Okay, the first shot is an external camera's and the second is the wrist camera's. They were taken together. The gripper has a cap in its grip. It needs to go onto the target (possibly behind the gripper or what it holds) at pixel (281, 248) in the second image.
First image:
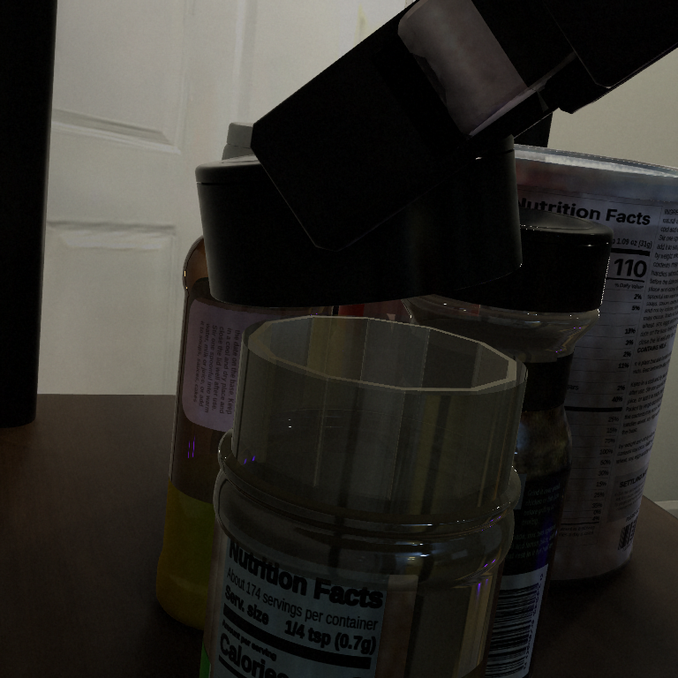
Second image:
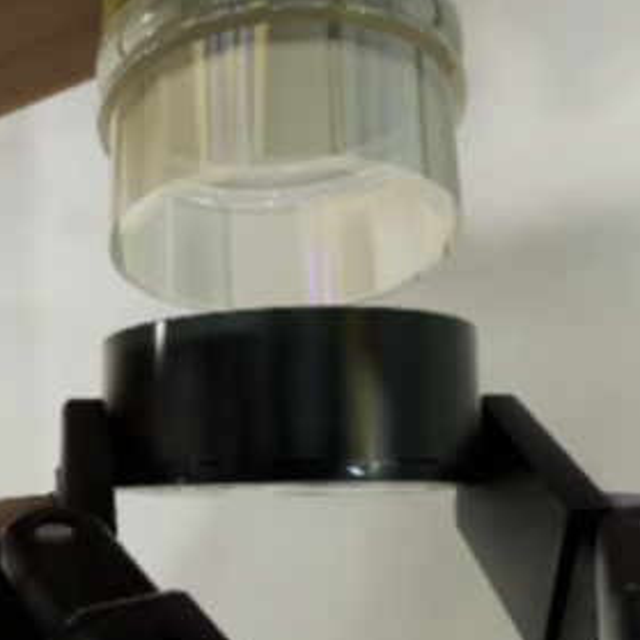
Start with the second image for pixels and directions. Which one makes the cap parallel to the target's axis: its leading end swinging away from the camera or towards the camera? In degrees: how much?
Away, 13°
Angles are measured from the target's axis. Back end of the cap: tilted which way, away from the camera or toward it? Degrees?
Away from the camera, 13°
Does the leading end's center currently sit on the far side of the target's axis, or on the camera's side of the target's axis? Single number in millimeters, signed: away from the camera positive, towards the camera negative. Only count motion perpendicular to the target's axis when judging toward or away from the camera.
5.0
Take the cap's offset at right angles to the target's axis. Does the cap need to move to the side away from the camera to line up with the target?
No
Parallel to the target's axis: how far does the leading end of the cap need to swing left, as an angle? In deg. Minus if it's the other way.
1
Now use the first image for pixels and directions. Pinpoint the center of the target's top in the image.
(384, 349)
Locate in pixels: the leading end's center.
(365, 275)
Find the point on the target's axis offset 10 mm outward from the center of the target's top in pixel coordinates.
(392, 294)
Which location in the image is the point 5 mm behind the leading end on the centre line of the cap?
(362, 247)
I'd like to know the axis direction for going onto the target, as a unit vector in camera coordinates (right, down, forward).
[-0.12, 0.96, 0.24]
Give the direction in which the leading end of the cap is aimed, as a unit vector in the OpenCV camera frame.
[0.10, 0.97, 0.21]
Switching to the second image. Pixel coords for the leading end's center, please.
(282, 341)
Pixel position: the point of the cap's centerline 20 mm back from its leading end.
(285, 475)
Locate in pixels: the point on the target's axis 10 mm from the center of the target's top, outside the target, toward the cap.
(283, 310)
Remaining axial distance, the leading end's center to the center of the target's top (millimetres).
12.6 mm
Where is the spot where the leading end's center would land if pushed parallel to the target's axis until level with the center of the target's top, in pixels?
(279, 263)
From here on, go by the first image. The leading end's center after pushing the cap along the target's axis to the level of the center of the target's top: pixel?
(356, 345)
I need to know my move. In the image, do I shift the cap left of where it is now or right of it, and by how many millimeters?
Right of it, 5.0 mm
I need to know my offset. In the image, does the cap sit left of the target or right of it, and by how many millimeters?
Left of it, 5.0 mm
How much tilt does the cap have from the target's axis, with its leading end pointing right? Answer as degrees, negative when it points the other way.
13
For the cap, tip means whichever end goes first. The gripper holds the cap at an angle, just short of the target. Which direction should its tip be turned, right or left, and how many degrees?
Left, 13 degrees
